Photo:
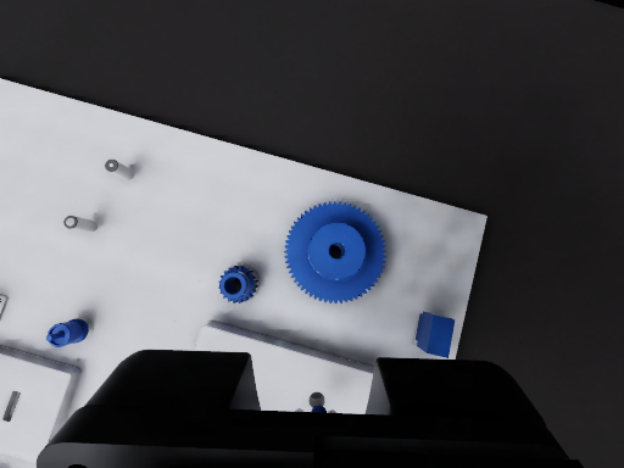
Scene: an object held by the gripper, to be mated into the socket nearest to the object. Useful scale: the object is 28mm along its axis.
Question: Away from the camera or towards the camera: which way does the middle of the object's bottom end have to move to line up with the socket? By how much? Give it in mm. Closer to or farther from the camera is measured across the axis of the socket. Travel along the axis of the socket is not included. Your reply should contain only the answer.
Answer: 0 mm

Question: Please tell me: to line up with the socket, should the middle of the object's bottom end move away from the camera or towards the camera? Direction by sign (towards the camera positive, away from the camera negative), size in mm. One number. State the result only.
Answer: 0

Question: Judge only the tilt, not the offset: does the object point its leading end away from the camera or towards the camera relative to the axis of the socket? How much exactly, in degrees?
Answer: Unclear from this view: somewhere between 26 degrees towards and 23 degrees away. A closer look or another angle would help.

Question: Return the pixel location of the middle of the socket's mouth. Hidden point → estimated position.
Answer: [317, 400]

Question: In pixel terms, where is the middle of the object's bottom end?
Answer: [318, 413]

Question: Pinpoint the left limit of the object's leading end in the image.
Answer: [310, 413]

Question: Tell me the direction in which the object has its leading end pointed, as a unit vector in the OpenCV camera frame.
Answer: [0.08, 0.24, 0.97]

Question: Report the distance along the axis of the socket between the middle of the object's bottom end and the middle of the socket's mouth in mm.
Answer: 16 mm

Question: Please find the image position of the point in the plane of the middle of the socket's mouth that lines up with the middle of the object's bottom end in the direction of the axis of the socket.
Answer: [317, 400]
